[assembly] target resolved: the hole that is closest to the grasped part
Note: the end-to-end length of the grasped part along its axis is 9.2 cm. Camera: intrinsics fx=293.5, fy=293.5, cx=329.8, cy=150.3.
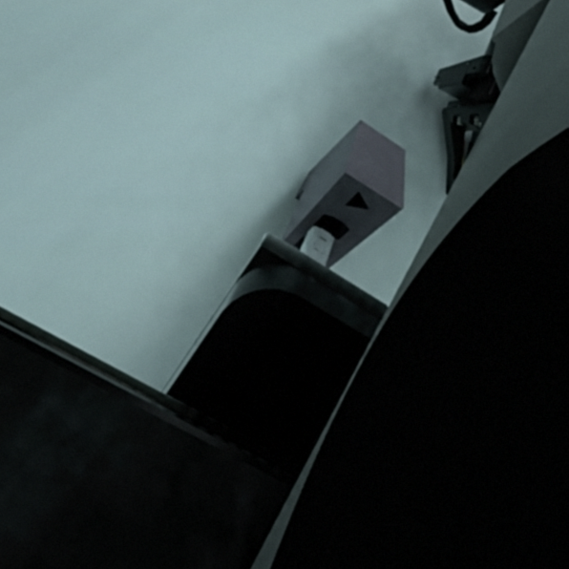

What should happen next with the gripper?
Swing the grasped part's back end 3° to the right and 4° toward the viewer, pivoting on its leading end. Shift the grasped part 3 mm to the right and 3 mm toward the viewer. Then slide it straight in.
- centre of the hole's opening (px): (332, 226)
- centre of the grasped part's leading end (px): (321, 235)
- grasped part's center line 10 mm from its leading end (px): (313, 254)
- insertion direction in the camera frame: [0.22, -0.55, 0.81]
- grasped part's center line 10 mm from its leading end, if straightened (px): (315, 254)
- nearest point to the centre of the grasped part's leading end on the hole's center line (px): (330, 233)
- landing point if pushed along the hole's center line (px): (323, 228)
